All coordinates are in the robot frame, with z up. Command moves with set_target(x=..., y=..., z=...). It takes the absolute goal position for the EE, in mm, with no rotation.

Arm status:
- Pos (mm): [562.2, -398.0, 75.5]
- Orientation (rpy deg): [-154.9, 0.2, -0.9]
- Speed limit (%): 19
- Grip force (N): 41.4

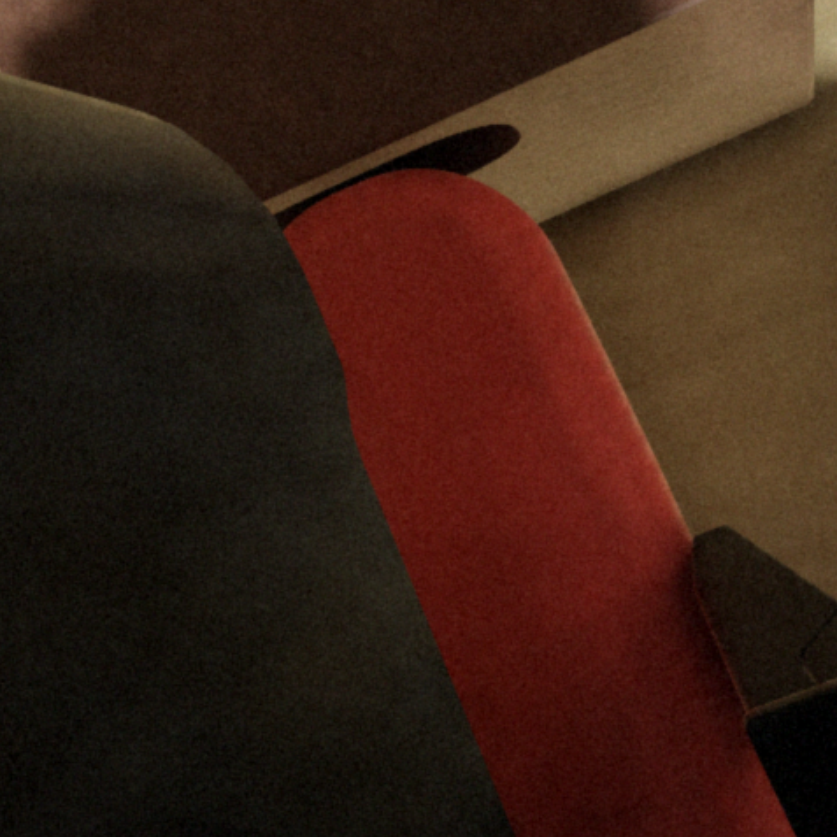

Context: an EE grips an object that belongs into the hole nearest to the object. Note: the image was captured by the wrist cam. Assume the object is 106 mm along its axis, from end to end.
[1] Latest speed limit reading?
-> 19%

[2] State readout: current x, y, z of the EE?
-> [562.2, -398.0, 75.5]
